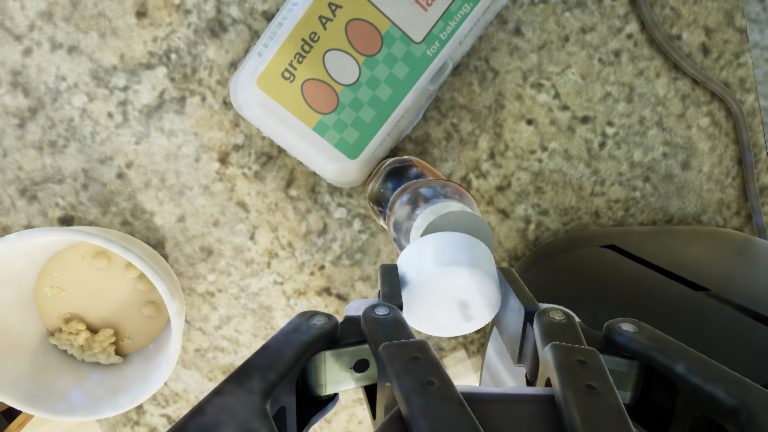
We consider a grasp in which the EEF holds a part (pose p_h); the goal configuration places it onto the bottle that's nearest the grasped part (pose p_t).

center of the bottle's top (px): [456, 249]
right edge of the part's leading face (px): [493, 272]
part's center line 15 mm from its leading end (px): [448, 296]
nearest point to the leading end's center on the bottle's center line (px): [463, 257]
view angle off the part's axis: 42.9°

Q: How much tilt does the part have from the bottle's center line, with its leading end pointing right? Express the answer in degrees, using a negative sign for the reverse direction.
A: 8.0

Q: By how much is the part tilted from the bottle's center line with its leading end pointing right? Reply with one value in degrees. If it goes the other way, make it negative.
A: 8.0
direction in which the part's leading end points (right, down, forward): [0.02, -0.57, 0.82]

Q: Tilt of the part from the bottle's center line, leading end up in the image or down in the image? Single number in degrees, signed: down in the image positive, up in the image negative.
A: -20.4

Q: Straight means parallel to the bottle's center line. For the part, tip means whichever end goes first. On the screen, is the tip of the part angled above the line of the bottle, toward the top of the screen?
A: Yes
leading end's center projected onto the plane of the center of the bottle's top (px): [438, 261]

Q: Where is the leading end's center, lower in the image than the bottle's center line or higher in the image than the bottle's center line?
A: lower

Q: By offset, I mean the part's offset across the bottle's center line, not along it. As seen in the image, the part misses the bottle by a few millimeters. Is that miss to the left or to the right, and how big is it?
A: To the left, 7.9 mm
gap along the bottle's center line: 10.7 mm
